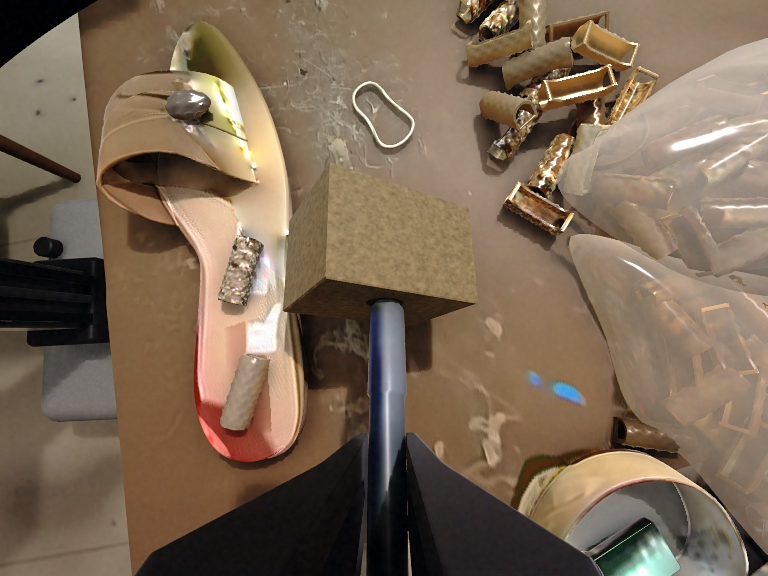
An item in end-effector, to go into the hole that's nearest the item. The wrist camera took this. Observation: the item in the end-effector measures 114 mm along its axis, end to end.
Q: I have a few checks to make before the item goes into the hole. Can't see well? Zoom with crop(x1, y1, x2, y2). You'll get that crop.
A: crop(310, 250, 490, 430)
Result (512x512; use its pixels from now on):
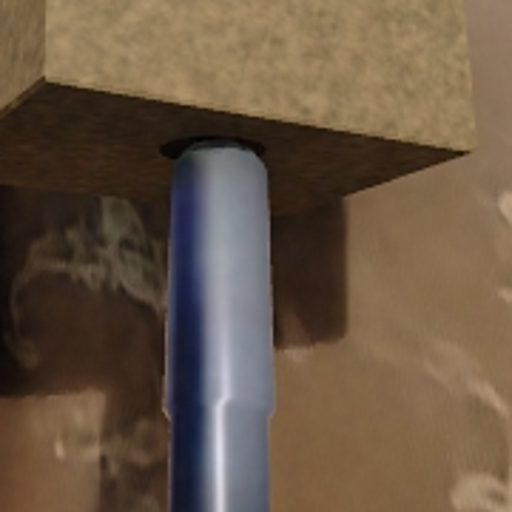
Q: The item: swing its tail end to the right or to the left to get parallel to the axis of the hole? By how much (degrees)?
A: 1° right
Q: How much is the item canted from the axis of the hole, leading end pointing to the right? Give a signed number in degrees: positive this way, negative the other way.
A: 1
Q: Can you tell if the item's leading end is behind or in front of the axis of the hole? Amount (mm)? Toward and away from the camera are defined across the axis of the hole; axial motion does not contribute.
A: 2.9 mm in front
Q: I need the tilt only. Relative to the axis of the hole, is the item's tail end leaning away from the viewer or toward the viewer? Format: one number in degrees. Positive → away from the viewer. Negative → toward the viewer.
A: -13
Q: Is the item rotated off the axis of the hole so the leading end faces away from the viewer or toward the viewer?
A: Away
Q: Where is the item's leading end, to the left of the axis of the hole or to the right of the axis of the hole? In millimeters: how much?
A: 0.9 mm right
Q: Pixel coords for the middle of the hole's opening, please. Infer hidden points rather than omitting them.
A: (212, 150)
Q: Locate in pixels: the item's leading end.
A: (219, 157)
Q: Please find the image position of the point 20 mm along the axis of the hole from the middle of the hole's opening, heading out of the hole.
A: (214, 295)
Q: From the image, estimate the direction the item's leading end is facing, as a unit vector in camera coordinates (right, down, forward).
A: [0.00, -0.85, 0.52]
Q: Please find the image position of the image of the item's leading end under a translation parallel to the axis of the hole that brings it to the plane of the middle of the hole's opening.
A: (219, 144)
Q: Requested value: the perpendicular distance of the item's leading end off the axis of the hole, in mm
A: 3.0
